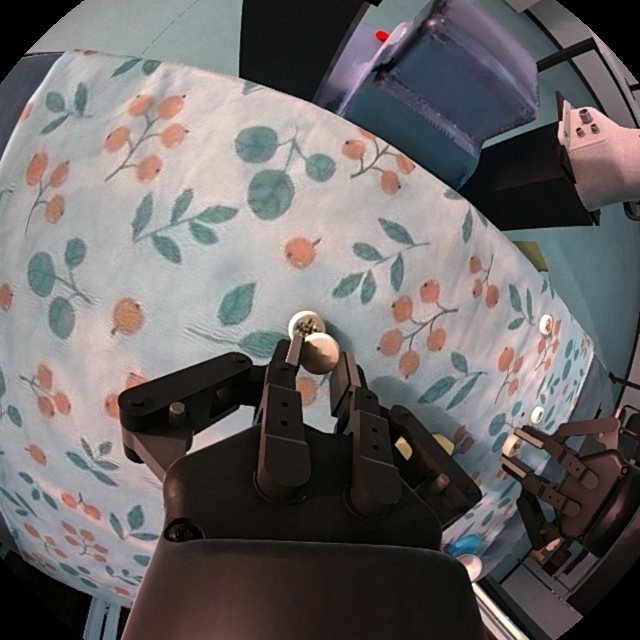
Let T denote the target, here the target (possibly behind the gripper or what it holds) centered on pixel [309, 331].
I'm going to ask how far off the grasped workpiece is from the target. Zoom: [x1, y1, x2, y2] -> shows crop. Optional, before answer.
[260, 270, 380, 390]
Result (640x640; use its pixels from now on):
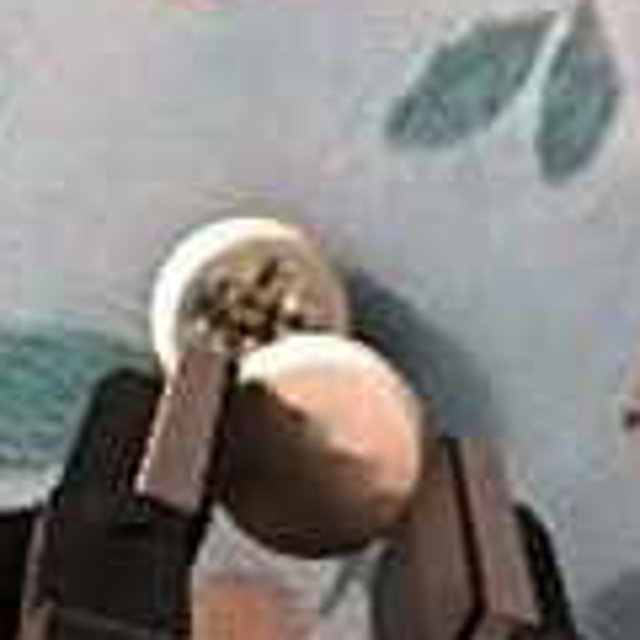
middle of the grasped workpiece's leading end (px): (312, 435)
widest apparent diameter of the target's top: 195 px
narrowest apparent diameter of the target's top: 185 px
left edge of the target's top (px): (164, 331)
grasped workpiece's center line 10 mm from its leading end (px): (318, 461)
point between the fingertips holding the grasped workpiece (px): (307, 496)
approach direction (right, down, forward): [-0.26, -0.17, 0.95]
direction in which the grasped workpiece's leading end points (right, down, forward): [-0.07, -0.17, 0.98]
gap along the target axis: 13 mm
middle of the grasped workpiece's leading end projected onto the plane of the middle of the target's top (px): (285, 405)
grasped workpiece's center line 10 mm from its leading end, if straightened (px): (336, 460)
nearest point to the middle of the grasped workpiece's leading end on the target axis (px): (287, 350)
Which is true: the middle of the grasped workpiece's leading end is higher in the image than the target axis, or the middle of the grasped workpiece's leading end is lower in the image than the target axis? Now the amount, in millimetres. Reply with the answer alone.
10 mm lower
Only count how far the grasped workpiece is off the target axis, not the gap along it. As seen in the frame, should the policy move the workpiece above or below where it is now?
Above
